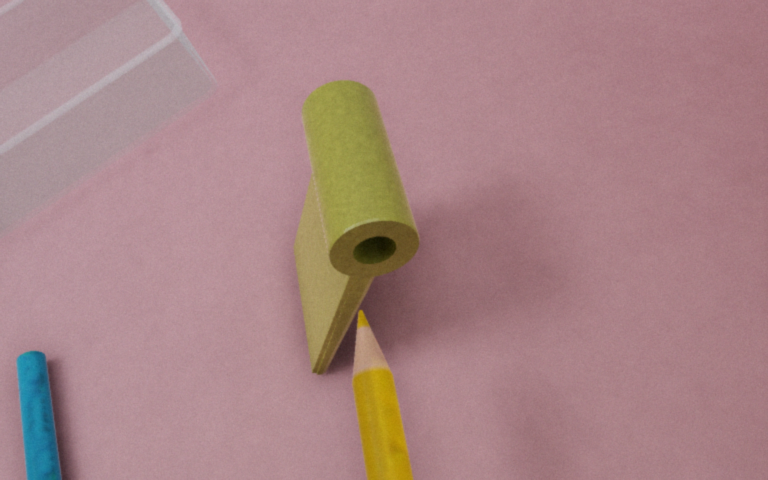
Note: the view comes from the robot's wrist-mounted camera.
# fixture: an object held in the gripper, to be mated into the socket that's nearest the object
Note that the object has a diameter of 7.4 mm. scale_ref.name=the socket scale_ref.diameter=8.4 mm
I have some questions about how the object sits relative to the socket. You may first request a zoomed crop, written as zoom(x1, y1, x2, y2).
zoom(280, 190, 570, 480)
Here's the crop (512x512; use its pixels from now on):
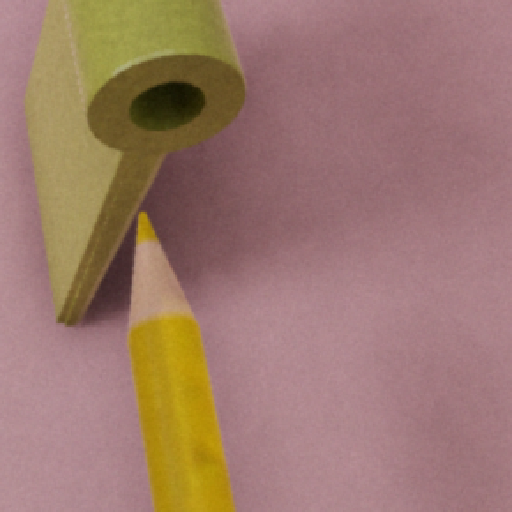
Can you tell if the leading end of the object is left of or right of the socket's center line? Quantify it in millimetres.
5.2 mm left
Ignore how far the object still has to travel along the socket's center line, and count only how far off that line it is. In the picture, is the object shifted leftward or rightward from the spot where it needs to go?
It's shifted leftward.
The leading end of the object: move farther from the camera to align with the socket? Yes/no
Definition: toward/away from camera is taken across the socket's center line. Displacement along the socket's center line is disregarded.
no
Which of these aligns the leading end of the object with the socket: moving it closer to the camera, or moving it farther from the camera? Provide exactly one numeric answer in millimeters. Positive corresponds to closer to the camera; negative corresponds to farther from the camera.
5.9
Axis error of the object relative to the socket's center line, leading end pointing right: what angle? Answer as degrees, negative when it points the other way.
2
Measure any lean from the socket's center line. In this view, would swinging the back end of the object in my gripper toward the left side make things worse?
Yes
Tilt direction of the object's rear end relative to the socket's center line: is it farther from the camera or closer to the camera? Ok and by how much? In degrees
4 degrees farther
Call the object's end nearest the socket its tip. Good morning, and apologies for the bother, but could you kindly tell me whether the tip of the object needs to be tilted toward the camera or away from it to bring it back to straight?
Away
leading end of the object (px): (142, 213)
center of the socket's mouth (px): (167, 107)
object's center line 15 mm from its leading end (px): (165, 348)
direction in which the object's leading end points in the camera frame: [-0.18, -0.82, 0.54]
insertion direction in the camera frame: [-0.20, -0.78, 0.60]
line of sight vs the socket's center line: 54 degrees
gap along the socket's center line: 8.6 mm
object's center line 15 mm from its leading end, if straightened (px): (170, 343)
